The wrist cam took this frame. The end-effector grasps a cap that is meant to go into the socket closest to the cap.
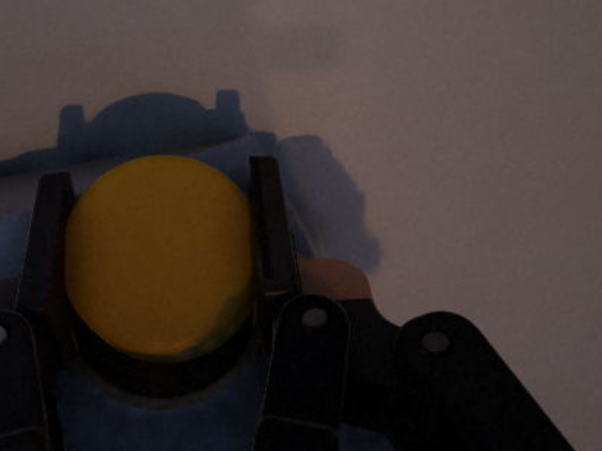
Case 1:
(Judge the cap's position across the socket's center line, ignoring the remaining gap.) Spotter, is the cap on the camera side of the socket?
No
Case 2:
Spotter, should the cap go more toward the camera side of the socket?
Yes
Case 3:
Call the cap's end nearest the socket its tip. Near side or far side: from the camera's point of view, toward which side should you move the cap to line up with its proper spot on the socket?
Near side
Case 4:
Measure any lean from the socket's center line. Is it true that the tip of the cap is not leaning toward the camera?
Yes
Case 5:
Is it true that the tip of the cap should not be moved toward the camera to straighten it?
No
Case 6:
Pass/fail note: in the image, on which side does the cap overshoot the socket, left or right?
Right
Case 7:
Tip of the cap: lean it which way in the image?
Left
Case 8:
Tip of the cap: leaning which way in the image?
Right
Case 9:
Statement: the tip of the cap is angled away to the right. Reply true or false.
true
